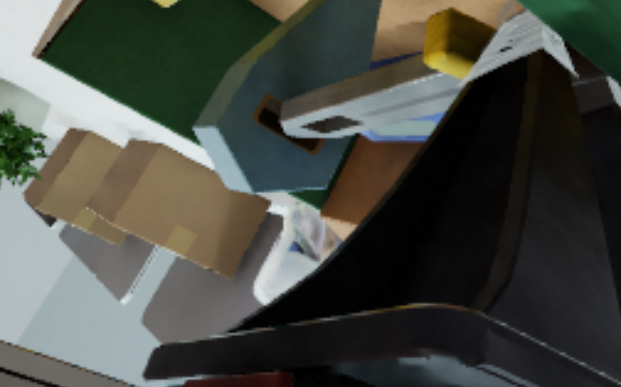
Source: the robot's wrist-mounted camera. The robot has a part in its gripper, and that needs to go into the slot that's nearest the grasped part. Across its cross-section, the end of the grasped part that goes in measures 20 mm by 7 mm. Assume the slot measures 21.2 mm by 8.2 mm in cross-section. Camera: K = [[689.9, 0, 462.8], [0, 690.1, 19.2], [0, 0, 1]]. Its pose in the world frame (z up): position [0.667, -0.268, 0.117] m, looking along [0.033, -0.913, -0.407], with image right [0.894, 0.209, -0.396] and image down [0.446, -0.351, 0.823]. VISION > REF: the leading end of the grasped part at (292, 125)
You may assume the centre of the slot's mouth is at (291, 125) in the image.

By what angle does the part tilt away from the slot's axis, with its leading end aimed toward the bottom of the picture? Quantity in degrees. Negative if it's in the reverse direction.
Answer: +7
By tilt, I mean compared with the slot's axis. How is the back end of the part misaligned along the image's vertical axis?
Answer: Tilted up
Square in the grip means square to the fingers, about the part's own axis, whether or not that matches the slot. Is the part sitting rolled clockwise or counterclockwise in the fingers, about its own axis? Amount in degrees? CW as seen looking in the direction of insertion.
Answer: counterclockwise, 14°
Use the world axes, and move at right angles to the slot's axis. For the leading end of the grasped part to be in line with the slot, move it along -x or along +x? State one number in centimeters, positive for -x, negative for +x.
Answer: -0.04
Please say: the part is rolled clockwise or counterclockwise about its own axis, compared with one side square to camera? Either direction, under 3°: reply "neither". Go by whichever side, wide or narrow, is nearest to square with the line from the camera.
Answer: clockwise
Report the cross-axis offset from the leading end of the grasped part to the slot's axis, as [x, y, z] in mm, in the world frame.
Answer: [0.4, -0.2, -0.2]
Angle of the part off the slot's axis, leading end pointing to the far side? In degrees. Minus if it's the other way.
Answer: -9
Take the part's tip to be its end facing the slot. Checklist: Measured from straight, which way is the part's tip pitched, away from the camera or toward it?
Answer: The tip is pitched 9° toward the camera.
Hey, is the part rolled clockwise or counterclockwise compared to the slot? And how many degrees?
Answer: counterclockwise, 15°
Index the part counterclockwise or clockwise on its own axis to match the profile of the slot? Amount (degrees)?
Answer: clockwise, 15°
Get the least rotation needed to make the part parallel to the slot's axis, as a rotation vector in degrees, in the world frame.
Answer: [10, -5, 4]
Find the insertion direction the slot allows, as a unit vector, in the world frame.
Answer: [-0.41, -0.91, 0.00]
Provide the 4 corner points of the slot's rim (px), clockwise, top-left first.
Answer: (269, 96), (325, 129), (313, 152), (256, 120)
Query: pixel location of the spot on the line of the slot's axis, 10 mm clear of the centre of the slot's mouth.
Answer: (303, 124)
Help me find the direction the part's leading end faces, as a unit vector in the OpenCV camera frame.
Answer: [-0.67, 0.25, 0.69]
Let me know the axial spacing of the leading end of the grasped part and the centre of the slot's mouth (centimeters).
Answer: 0.18 cm
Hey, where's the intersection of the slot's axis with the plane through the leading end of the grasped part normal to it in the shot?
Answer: (293, 125)
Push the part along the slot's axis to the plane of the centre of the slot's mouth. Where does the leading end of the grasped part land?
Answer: (290, 125)
